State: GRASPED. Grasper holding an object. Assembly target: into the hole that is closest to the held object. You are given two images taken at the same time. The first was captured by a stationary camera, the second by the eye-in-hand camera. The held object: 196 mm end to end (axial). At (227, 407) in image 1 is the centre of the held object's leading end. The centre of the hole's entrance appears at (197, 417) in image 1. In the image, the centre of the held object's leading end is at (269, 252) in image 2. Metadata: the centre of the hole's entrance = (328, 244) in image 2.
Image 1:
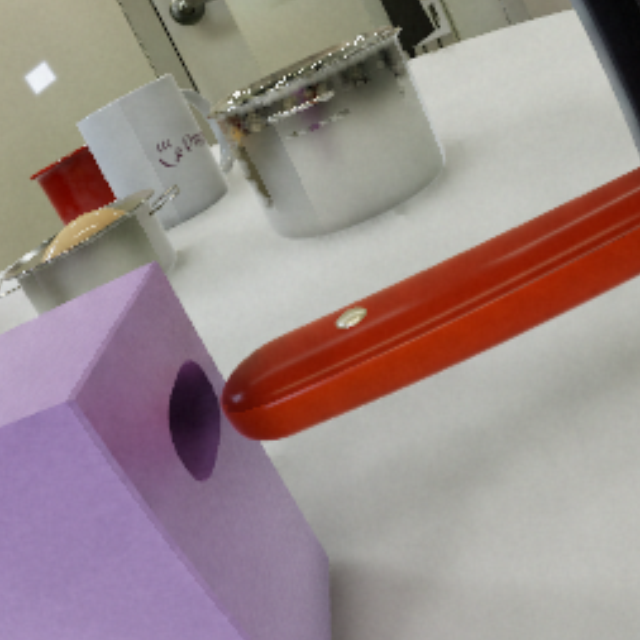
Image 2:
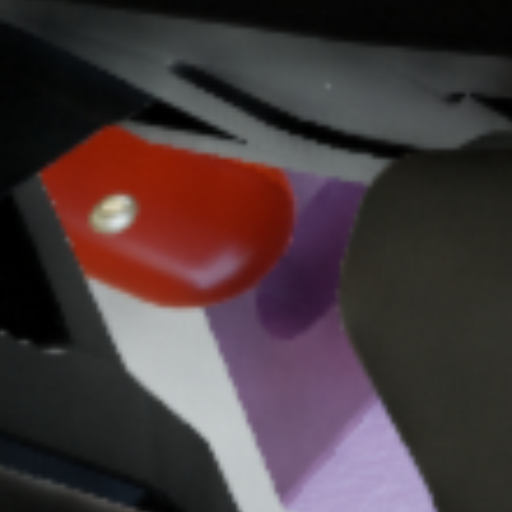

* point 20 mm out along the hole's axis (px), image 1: (347, 360)
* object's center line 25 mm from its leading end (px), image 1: (405, 334)
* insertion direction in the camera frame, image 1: [-0.89, 0.38, 0.24]
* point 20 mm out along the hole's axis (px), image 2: (150, 166)
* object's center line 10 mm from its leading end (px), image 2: (187, 215)
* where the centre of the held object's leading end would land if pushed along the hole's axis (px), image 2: (288, 261)
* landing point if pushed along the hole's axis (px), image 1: (211, 413)
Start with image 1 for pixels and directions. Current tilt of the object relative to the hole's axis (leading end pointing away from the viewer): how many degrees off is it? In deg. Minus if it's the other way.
+4
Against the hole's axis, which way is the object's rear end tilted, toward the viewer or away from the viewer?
toward
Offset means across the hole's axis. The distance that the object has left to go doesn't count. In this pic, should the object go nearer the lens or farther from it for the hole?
Nearer
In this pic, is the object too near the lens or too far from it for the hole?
Too far
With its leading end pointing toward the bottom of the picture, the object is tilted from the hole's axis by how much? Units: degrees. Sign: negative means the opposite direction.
+1
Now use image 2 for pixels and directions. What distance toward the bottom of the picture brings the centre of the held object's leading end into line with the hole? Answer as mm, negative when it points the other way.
-3
